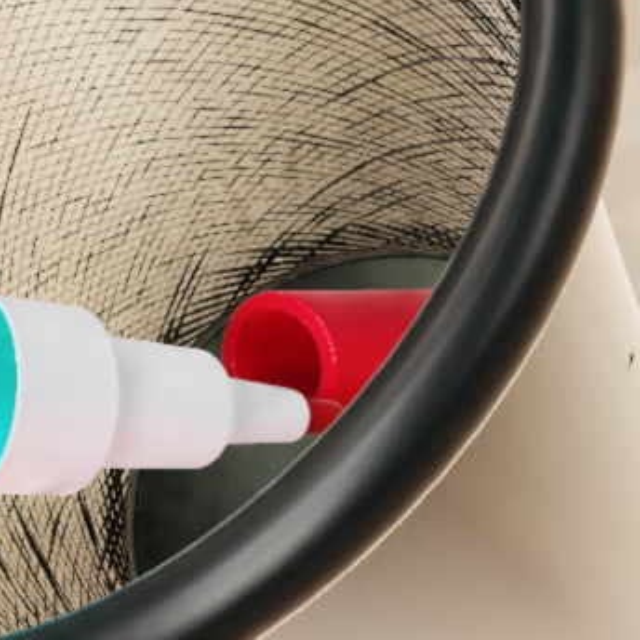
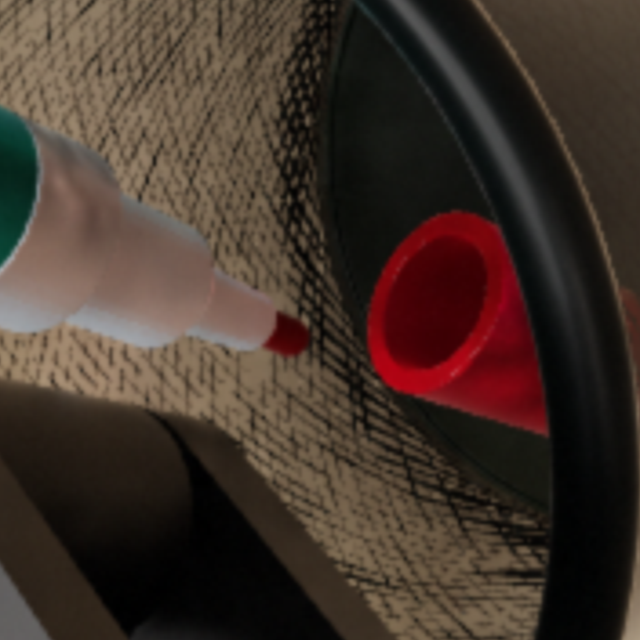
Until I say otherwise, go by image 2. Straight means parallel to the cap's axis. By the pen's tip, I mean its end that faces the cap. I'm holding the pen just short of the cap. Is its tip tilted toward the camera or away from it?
Away from the camera.
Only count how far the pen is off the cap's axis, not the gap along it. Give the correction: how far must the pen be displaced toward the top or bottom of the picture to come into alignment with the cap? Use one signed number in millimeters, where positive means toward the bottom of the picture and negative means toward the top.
-7.5 mm
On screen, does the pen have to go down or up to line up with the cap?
Up
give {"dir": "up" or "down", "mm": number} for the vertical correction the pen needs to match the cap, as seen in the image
{"dir": "up", "mm": 7.5}
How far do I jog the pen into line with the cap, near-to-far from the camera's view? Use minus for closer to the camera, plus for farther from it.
-9.8 mm
